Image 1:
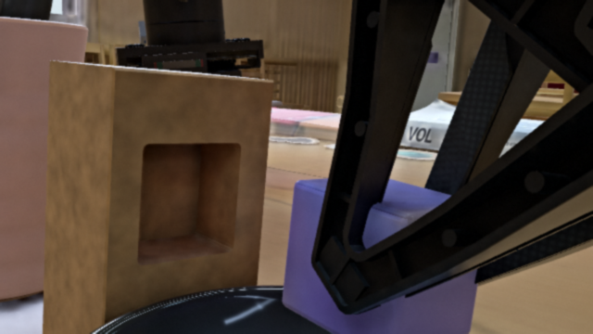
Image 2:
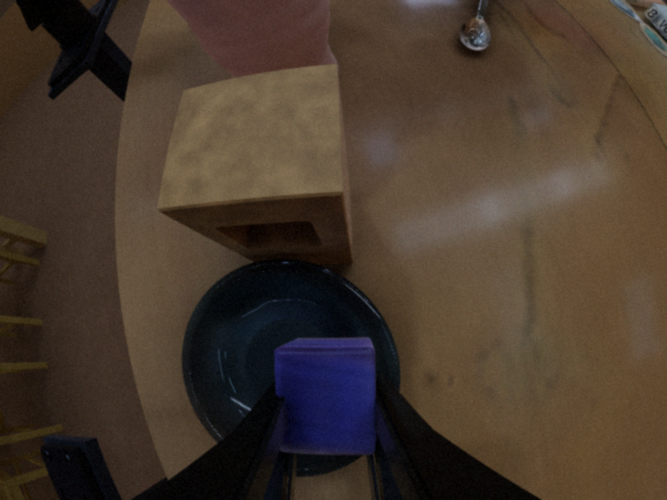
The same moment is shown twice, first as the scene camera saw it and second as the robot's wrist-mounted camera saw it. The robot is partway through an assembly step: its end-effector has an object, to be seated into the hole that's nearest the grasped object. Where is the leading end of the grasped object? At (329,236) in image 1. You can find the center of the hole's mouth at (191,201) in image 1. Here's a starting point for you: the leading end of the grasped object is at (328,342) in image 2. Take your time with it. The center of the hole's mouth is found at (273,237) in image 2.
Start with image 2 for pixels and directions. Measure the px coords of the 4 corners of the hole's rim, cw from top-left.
(213,227), (309,220), (323,245), (248,249)

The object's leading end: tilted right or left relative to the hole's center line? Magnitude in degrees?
0 deg

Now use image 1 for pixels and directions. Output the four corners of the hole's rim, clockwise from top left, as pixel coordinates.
(143,143), (241,142), (233,251), (137,266)

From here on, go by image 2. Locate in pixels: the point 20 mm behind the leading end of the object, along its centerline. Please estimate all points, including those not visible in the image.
(329,404)

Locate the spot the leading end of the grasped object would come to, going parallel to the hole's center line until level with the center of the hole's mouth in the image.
(326,236)

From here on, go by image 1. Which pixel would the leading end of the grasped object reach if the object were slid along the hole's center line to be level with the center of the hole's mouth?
(243,205)

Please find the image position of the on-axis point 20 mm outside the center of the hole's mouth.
(238,220)

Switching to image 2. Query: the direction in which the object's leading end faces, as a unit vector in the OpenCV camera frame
[-0.02, -0.98, 0.19]

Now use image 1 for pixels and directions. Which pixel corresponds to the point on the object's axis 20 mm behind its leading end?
(397,263)

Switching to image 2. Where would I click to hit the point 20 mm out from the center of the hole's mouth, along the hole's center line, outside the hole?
(273,300)

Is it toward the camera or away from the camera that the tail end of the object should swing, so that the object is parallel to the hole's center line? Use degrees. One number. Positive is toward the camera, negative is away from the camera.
1

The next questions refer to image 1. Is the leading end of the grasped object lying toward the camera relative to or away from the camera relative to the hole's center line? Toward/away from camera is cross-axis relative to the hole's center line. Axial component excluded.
Away

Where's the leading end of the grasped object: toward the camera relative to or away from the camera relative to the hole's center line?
Away
